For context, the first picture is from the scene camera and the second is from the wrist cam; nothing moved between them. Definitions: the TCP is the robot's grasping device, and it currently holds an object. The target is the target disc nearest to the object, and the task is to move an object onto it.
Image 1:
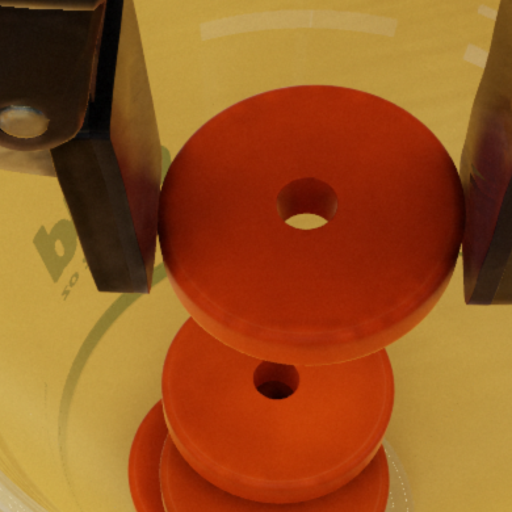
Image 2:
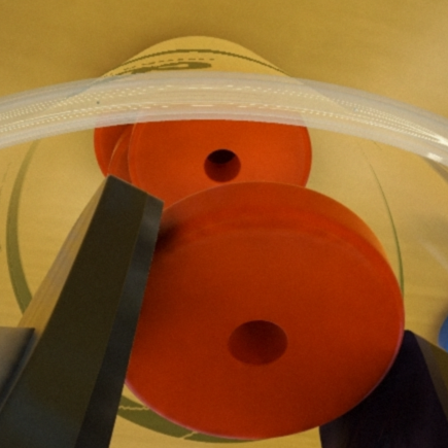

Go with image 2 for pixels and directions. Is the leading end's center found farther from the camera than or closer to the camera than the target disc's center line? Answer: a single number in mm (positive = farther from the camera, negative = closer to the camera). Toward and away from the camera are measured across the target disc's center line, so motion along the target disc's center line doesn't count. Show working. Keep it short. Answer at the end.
Image 2: leading end at (255,296), target disc at (222,166)
Image 1: leading end at (305,238), target disc at (276,378)
Let g be the gap along the axis, d the offset away from image 2's camera, and s the offset to the right in image 2
s ≈ 2.5 mm
In image 2 it looks 18.5 mm out along the axis: 0.44 g + 0.9 d - 0.02 s = 18.5
In image 1 it looks 18.9 mm out along the axis: 0.42 g - 0.67 d + 0.61 s = 18.9
Solving: g = 41.7 mm, d = 0.2 mm
Answer: +0.2
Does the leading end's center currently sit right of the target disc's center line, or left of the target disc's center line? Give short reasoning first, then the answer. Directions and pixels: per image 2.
Leading end at (255,296), target disc at (222,166)
Gap along the axis ≈ 42.0 mm
Pushed straight on, it lands at (234,166)
Its miss has a component of 12.2 px right
Scale that way ≈ 4.89 px/mm
Offset = 12.2 / 4.89 = 2.5 mm
Answer: Right
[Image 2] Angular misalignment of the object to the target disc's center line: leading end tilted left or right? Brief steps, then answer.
Leading end at (255,296)
10 mm back along its center line: (258,348)
If it were straight, that would be at (263,348)
The difference has a component of 5.1 px left
At about 8.08 px/mm, that's 5.1 / 8.08 = 0.6 mm
Its tail end leans asin(0.6 / 10) = 3° that way, so its leading end points right
Answer: Right
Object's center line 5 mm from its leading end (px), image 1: (306,219)
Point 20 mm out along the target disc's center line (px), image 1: (281,322)
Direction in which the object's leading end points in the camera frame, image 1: [0.21, 0.41, 0.89]
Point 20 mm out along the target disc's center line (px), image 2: (228,216)
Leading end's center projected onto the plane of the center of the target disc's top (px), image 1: (289,371)
